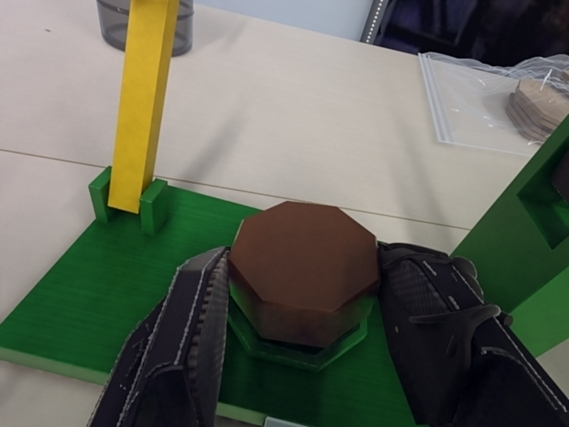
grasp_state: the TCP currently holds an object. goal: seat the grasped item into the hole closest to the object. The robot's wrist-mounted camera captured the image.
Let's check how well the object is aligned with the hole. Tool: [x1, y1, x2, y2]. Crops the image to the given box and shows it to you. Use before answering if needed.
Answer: [190, 107, 510, 427]
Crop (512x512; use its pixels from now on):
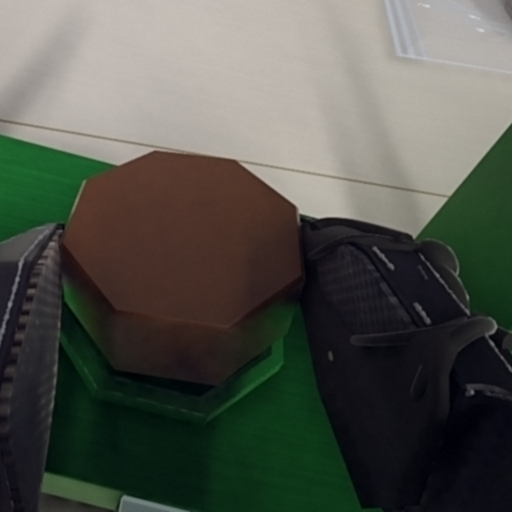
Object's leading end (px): [178, 282]
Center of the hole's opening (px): [170, 289]
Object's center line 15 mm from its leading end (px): [183, 233]
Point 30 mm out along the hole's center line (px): [205, 200]
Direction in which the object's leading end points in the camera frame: [-0.03, 0.77, 0.64]
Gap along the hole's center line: 10 mm
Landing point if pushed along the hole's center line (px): [167, 309]
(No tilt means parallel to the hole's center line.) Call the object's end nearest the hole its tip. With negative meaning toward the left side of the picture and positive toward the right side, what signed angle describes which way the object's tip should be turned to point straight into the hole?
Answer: -10°
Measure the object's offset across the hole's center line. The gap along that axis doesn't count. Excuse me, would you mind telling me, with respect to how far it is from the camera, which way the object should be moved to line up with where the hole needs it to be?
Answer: Farther from the camera
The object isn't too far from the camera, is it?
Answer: No, it isn't.
